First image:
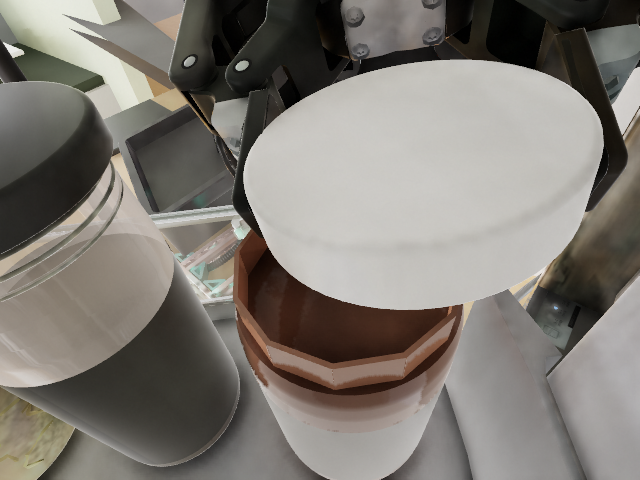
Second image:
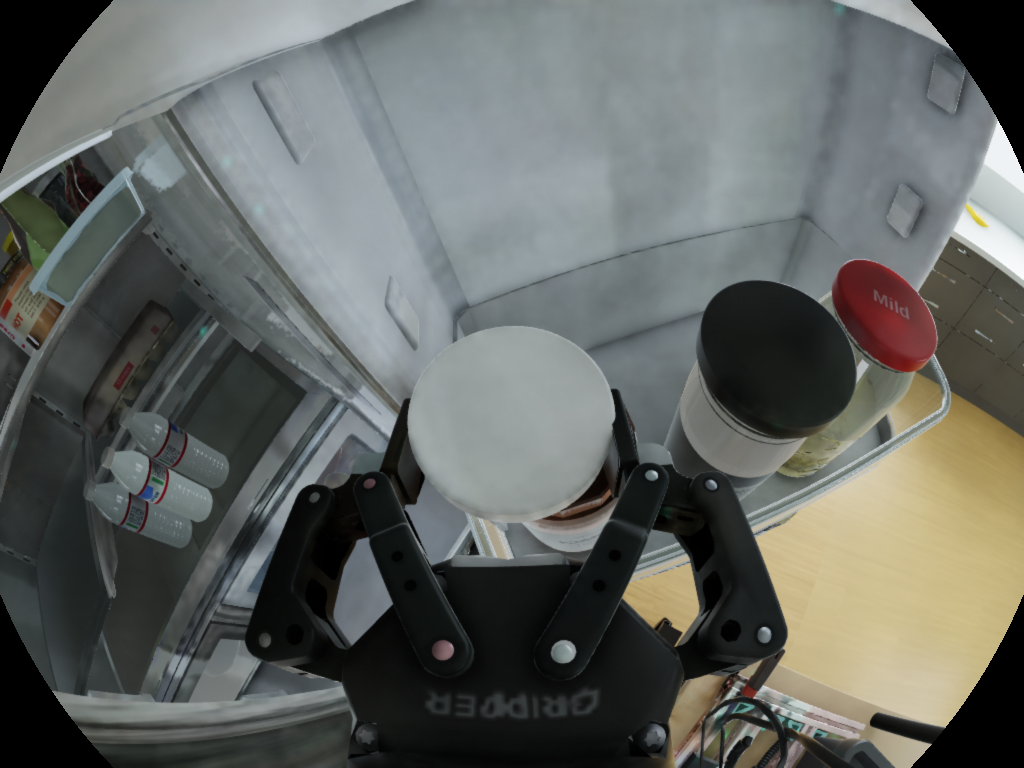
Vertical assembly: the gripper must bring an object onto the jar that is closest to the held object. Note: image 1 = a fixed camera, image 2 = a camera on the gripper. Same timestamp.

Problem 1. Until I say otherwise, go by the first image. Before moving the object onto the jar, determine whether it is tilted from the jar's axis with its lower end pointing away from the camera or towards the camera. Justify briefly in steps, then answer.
If it were straight, the object would be seen about 51° from end-on
It's seen about 53° from end-on
Its upper end leans 53 - 51 = 2° away from the camera, so its lower end points towards the camera
So: Towards
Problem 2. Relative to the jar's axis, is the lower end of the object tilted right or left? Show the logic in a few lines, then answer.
Lower end at (405, 185)
10 mm back along its center line: (402, 150)
If it were straight, that would be at (409, 151)
The difference has a component of 7.0 px left
At about 4.45 px/mm, that's 7.0 / 4.45 = 1.6 mm
Its upper end leans asin(1.6 / 10) = 9° that way, so its lower end points right
So: Right
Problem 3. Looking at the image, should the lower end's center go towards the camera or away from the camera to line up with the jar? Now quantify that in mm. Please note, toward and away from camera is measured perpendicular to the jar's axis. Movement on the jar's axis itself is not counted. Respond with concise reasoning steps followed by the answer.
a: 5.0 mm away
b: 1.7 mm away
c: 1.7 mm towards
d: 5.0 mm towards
The first image: lower end at (405, 185), jar at (344, 257)
The second image: lower end at (512, 426), jar at (557, 435)
Let g be the gap along the axis, d the offset away from the first image's camera, and s the offset to the right in the first image
s ≈ 15.3 mm
In the first image it looks 17.2 mm out along the axis: 0.64 g + 0.76 d - 0.08 s = 17.2
In the second image it looks 7.6 mm out along the axis: 0.42 g - 0.89 d + 0.16 s = 7.6
Solving: g = 22.9 mm, d = 5.0 mm
So: d
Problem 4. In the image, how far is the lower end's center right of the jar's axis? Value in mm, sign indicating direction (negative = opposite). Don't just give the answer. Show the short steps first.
Lower end at (405, 185), jar at (344, 257)
Gap along the axis ≈ 22.8 mm
Pushed straight on, it lands at (398, 246)
Its miss has a component of 53.0 px right
Scale that way ≈ 3.46 px/mm
Offset = 53.0 / 3.46 = 15.3 mm
So: 15.3
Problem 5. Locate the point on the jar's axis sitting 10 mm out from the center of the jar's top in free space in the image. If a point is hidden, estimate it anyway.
(343, 233)
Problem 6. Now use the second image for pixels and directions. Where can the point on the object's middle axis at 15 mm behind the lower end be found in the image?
(509, 409)
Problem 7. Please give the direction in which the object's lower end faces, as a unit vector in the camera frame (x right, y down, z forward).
[0.05, 0.50, 0.86]
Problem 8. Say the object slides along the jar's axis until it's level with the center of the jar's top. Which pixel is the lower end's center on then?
(523, 448)
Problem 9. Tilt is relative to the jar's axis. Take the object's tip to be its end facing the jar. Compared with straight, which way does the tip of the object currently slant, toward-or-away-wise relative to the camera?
Away from the camera
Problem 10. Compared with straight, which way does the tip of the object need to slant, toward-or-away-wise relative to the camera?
Toward the camera
